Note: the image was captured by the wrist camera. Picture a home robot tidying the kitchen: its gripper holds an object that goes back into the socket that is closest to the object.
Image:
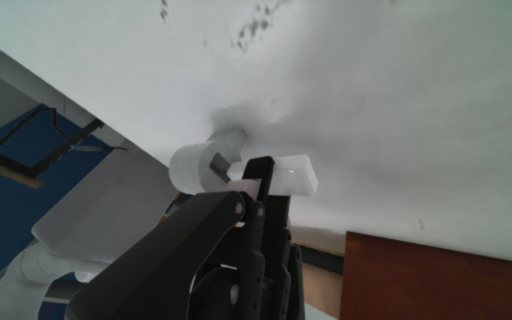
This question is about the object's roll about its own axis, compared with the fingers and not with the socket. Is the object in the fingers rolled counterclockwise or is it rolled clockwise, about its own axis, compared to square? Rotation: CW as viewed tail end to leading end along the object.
clockwise
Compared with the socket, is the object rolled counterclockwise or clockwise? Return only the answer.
clockwise
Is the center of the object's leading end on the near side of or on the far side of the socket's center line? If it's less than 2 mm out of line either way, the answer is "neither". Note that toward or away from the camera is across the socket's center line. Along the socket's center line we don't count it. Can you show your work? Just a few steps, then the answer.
Leading end at (236, 178), socket at (223, 169)
Gap along the axis ≈ 3.3 mm
Pushed straight in, it lands at (234, 178)
Its miss has a component of 11.0 px to the far side
Scale that way ≈ 0.79 px/mm
Offset = 11.0 / 0.79 = 13.9 mm
So: far side
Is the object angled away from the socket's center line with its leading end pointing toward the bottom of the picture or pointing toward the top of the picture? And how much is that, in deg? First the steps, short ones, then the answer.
Leading end at (236, 178)
50 mm back along its center line: (285, 176)
If it were straight, that would be at (284, 181)
The difference has a component of 4.3 px toward the top of the picture
At about 1.32 px/mm, that's 4.3 / 1.32 = 3.3 mm
Its tail end leans asin(3.3 / 50) = 4° that way, so its leading end points toward the bottom of the picture
So: 4 degrees down
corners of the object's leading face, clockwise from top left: (232, 161), (247, 182), (241, 194), (224, 173)
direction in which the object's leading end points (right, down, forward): [-0.81, 0.09, 0.59]
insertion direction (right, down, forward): [-0.80, 0.02, 0.60]
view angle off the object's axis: 47 degrees
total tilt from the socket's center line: 4 degrees
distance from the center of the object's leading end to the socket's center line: 15.9 mm
